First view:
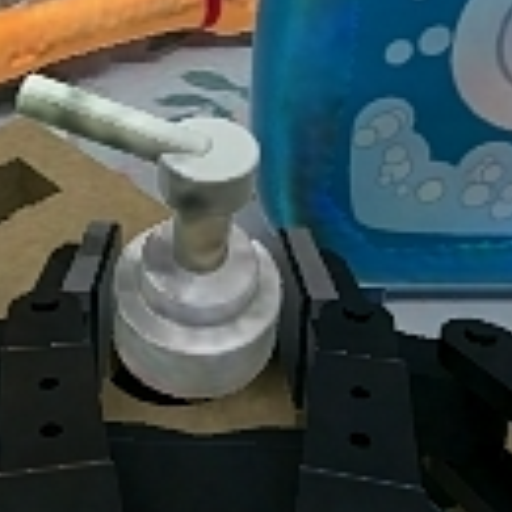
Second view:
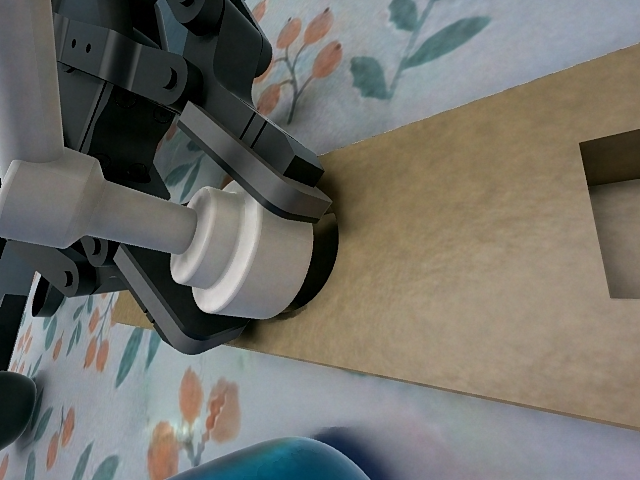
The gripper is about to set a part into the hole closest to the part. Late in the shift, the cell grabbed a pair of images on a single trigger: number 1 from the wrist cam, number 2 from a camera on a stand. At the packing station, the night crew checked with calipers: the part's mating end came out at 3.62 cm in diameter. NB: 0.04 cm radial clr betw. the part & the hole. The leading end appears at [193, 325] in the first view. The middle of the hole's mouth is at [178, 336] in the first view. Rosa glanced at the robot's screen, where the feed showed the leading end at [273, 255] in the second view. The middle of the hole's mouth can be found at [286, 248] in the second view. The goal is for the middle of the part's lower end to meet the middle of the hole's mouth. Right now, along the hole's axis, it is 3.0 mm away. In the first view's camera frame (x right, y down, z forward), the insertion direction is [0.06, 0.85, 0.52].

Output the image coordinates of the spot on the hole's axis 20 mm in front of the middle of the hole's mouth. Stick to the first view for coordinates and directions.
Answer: [173, 269]
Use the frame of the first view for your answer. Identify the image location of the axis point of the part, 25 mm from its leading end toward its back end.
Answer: [200, 251]
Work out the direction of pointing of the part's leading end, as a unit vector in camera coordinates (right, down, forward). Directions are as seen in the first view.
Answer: [-0.04, 0.78, 0.63]
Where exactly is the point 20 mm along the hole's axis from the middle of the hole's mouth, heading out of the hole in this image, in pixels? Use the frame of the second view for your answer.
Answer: [230, 229]
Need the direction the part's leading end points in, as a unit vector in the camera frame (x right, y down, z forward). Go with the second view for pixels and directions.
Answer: [0.72, 0.26, 0.65]
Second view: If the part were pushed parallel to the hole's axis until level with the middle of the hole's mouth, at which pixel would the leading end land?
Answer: [280, 257]
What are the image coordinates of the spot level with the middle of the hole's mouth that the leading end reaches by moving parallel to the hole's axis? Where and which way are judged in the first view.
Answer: [194, 335]
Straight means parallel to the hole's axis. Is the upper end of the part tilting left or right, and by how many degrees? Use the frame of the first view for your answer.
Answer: Right, 5 degrees
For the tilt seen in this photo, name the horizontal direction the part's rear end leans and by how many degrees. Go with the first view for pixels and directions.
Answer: Right, 5°
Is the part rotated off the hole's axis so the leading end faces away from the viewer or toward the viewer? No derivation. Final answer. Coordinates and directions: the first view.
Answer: Away
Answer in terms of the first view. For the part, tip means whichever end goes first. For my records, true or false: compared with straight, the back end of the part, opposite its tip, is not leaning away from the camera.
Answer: True
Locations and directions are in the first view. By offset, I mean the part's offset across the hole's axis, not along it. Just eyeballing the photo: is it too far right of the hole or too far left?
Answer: It's too far right.
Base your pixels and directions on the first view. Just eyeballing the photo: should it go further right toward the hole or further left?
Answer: It should go further left.
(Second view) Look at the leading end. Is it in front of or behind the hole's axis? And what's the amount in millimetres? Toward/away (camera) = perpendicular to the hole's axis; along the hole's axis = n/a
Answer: 1.4 mm behind
